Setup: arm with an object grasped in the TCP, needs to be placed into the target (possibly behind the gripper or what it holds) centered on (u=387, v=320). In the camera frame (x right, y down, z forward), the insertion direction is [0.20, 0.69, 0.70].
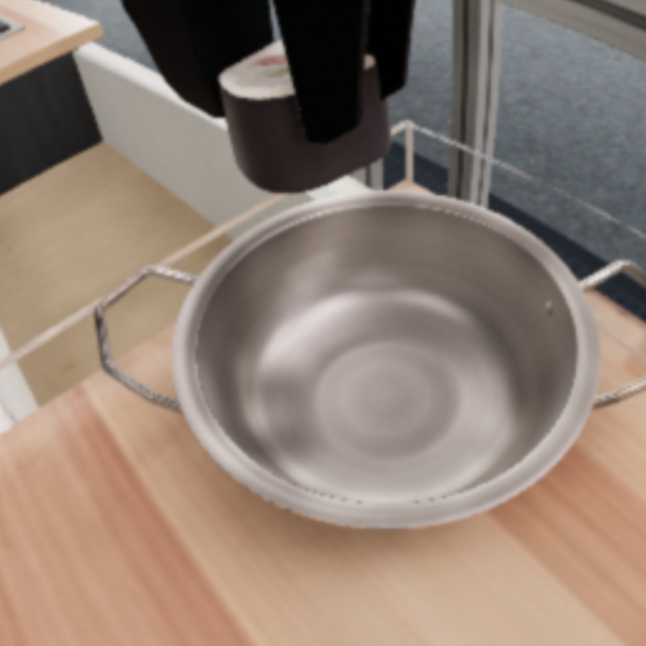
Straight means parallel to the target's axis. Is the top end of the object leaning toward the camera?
No

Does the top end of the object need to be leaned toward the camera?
Yes

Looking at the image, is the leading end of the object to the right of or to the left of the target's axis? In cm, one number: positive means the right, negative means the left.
-1.33

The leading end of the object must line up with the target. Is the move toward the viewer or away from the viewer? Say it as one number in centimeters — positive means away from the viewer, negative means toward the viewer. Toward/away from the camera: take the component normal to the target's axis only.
-2.12

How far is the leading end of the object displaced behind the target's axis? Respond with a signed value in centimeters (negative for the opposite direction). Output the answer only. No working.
+2.12

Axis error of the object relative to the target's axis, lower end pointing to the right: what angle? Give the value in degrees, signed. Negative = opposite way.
+2

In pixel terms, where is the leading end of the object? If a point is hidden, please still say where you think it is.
(314, 155)

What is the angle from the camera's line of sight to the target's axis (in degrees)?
42 degrees

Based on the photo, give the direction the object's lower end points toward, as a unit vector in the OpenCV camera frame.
[0.23, 0.76, 0.60]

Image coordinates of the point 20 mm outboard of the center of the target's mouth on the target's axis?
(387, 251)

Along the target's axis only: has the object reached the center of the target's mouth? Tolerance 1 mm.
No

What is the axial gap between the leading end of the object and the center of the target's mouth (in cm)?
2.95 cm

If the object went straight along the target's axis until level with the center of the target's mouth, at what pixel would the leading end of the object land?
(326, 257)

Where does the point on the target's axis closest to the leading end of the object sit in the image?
(386, 212)

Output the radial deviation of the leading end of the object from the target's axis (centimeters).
2.50 cm
